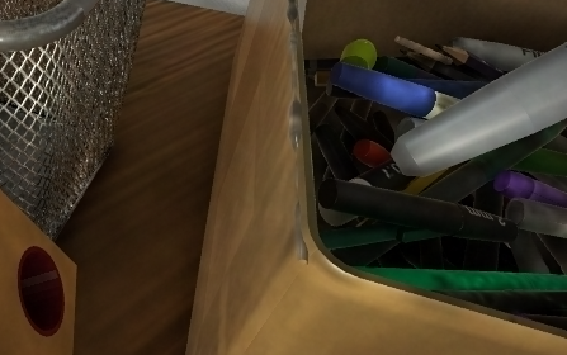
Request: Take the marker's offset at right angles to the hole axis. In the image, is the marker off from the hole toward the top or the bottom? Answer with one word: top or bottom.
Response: top

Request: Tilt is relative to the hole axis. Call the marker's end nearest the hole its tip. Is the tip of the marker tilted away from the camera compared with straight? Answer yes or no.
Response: yes

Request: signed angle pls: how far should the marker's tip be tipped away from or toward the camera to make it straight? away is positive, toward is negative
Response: -10°

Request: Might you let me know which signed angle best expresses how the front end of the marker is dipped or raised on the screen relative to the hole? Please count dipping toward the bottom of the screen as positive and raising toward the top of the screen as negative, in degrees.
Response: +10°

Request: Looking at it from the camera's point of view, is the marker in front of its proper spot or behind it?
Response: behind

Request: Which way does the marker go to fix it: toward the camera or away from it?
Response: Toward the camera, 5.3 mm.
